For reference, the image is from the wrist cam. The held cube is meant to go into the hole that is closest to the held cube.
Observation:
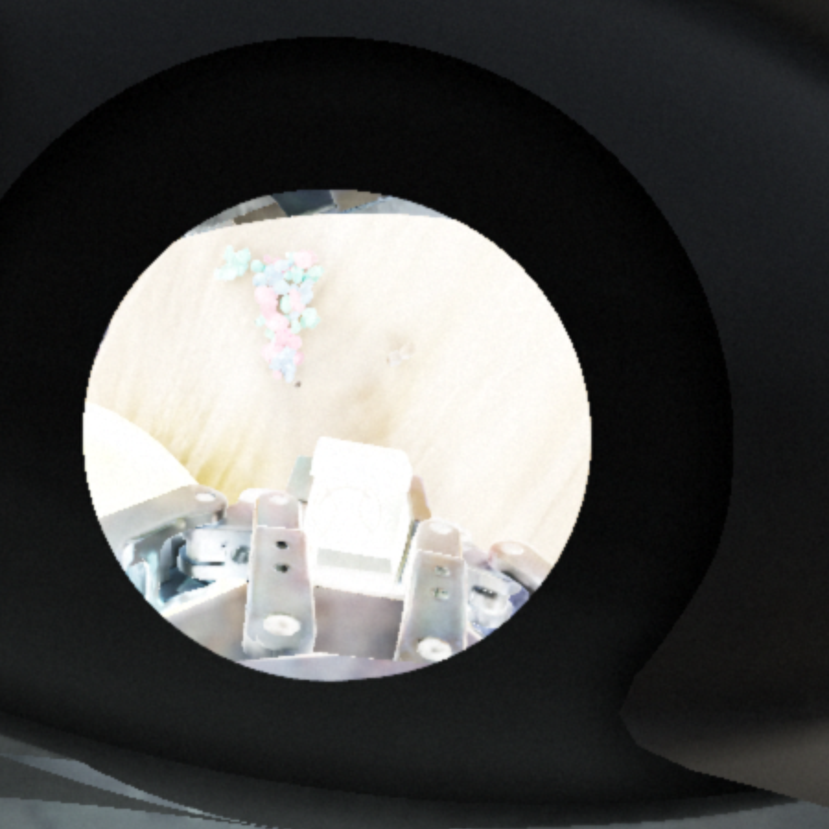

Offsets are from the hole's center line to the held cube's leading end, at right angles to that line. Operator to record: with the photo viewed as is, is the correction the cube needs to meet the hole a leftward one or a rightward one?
Rightward
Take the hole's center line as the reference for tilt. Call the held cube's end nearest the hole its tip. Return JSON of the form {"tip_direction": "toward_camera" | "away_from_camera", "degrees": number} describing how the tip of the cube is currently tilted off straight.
{"tip_direction": "away_from_camera", "degrees": 3}
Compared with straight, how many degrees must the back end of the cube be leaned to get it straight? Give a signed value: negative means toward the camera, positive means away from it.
+3°
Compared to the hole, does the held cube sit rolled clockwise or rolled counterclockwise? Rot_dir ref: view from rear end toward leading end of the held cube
Counterclockwise
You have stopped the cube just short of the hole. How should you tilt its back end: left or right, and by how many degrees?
Left, 5°
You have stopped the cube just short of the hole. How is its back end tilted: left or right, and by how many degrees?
Right, 5°
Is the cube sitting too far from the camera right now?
No
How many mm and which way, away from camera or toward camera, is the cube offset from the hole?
6.7 mm toward the camera.
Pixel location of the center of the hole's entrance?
(358, 554)
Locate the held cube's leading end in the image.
(346, 537)
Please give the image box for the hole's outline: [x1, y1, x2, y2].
[304, 535, 405, 575]
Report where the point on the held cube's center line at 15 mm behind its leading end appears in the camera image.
(355, 495)
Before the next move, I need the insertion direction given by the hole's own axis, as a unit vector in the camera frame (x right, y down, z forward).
[-0.09, 0.99, 0.06]
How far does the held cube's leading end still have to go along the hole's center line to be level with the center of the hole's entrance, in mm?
7.8 mm
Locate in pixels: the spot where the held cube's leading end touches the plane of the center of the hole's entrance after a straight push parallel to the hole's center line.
(344, 559)
